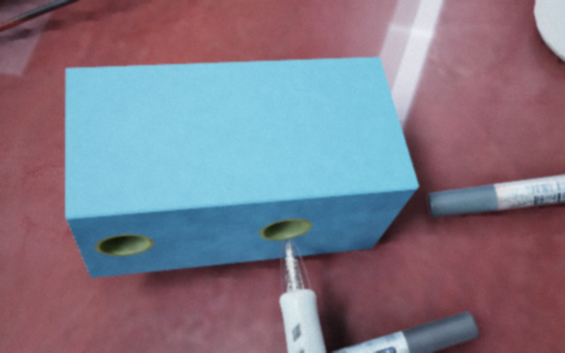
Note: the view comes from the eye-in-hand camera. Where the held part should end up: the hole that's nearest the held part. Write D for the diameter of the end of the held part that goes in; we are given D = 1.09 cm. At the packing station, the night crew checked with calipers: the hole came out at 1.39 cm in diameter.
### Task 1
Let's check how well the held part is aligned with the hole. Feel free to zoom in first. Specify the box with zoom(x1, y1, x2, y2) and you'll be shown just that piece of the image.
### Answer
zoom(200, 153, 400, 353)
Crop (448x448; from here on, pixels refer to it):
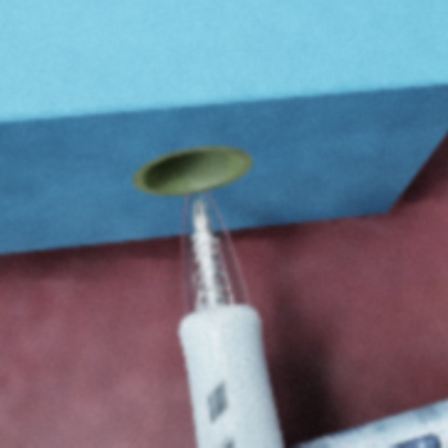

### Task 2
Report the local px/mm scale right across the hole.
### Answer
7.4

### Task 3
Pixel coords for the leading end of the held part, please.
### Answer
(197, 192)

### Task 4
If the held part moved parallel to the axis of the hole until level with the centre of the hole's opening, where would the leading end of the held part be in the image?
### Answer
(195, 184)

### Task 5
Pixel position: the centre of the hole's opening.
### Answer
(193, 171)

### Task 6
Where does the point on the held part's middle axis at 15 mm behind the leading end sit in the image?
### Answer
(215, 298)

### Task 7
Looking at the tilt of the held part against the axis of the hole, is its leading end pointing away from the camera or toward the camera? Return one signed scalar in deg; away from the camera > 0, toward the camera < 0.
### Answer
-2

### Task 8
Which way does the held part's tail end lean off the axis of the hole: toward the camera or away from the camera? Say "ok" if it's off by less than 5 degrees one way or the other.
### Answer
ok

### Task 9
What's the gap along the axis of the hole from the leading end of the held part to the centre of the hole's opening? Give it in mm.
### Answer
1.2 mm

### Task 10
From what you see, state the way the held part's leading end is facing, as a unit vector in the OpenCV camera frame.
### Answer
[-0.16, -0.89, 0.42]

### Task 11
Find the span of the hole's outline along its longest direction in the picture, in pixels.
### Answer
103

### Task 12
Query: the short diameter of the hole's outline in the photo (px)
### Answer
38

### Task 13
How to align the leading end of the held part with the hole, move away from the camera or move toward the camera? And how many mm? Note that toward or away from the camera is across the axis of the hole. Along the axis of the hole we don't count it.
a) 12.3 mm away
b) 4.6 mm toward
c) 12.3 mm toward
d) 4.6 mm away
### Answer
b

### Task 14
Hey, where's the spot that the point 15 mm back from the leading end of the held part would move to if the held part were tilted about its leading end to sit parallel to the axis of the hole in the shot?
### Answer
(215, 297)

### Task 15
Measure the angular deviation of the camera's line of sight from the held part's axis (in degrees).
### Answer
71

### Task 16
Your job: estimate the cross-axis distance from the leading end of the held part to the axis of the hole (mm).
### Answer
4.6
